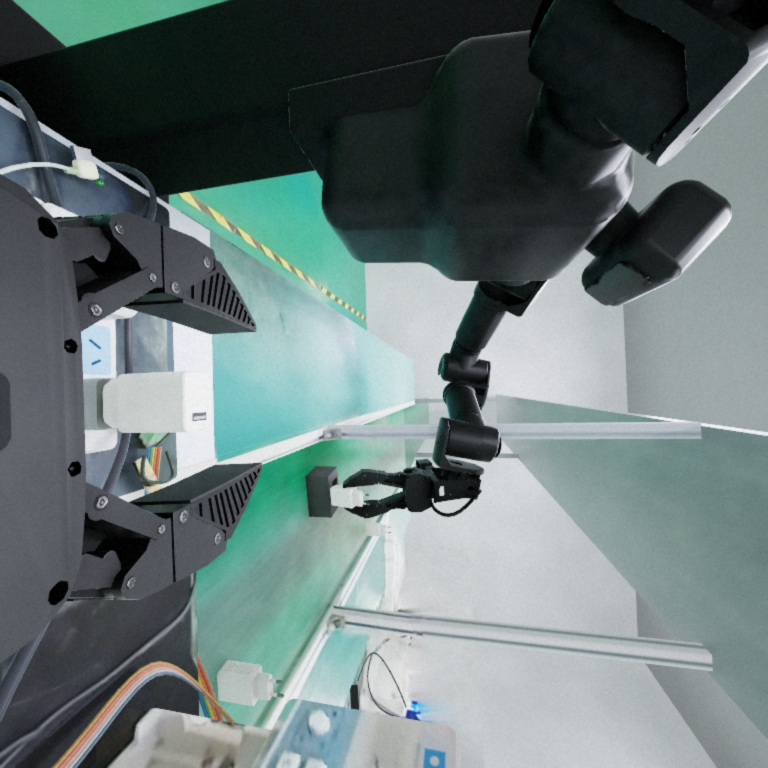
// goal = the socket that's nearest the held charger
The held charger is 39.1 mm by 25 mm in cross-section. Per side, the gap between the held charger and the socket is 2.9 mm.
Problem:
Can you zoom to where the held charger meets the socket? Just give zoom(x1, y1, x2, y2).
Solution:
zoom(290, 440, 390, 540)
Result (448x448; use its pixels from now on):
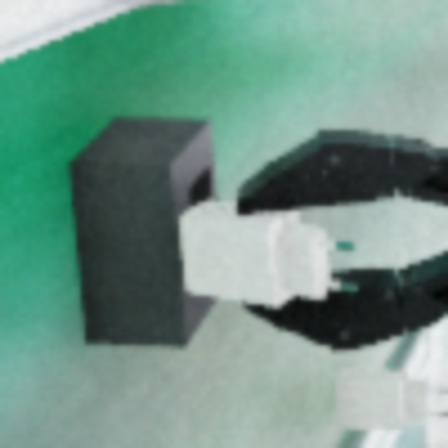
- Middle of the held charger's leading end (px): [196, 245]
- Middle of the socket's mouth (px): [203, 218]
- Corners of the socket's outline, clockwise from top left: [209, 163], [216, 246], [196, 275], [188, 188]
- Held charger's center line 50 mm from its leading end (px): [283, 257]
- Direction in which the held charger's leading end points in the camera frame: [-0.88, 0.04, 0.48]
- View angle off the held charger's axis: 54°
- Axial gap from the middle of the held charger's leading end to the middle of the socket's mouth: 8.2 mm
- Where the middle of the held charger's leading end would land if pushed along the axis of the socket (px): [180, 245]
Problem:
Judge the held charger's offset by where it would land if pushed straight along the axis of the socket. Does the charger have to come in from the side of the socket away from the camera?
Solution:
No
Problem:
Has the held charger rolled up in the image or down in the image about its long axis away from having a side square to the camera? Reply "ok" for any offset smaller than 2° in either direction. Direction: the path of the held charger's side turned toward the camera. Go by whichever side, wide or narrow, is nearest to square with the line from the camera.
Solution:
Down
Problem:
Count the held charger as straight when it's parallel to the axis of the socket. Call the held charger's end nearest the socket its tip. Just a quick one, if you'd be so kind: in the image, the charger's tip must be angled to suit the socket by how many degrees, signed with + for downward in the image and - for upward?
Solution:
+4°
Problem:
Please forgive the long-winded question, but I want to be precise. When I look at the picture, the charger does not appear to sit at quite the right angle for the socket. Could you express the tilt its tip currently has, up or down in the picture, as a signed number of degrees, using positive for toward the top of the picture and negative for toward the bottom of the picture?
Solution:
+4°
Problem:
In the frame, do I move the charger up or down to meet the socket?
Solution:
up
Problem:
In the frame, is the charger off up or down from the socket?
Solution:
down
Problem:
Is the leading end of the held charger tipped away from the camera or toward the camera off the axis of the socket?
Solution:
Away
